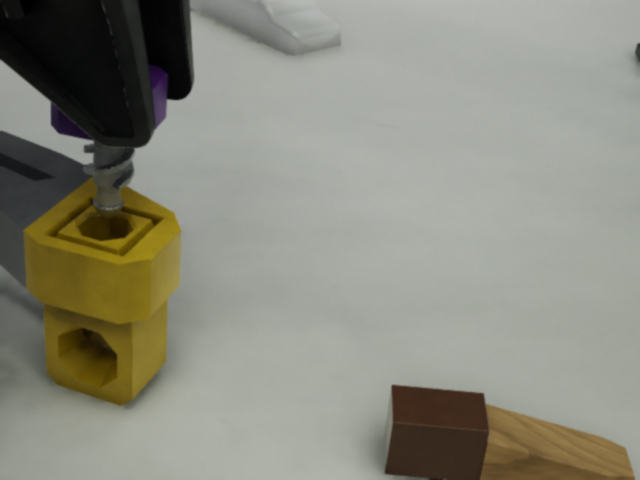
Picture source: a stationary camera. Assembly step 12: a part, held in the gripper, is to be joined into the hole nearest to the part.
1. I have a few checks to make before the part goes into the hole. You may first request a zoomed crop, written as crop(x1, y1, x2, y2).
crop(50, 110, 190, 250)
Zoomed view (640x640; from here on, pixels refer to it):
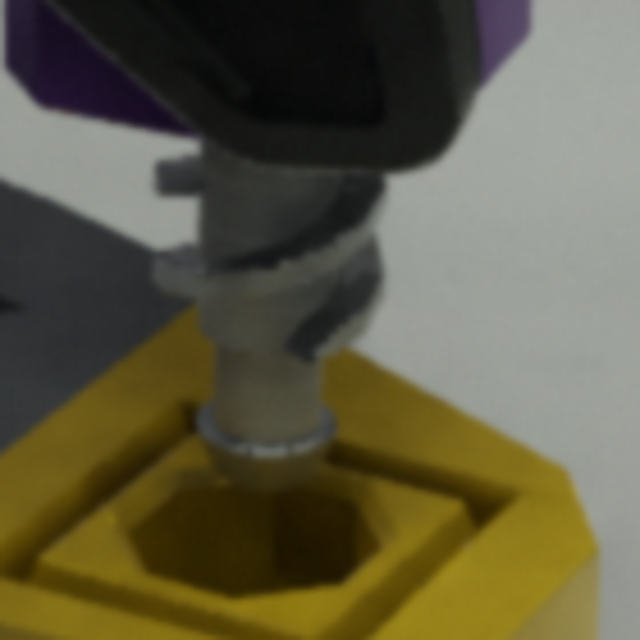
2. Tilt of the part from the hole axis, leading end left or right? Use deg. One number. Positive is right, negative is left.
-1
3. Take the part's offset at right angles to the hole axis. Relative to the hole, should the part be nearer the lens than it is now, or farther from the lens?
Nearer
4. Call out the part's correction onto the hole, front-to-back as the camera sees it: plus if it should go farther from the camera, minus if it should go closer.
-3 mm
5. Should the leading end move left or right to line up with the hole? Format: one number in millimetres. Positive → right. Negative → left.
-1
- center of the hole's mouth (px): [255, 527]
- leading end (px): [265, 469]
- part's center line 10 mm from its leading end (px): [269, 296]
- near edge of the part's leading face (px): [266, 500]
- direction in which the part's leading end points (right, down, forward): [-0.12, 0.85, 0.51]
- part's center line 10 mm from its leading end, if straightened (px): [264, 295]
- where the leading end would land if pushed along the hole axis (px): [266, 500]
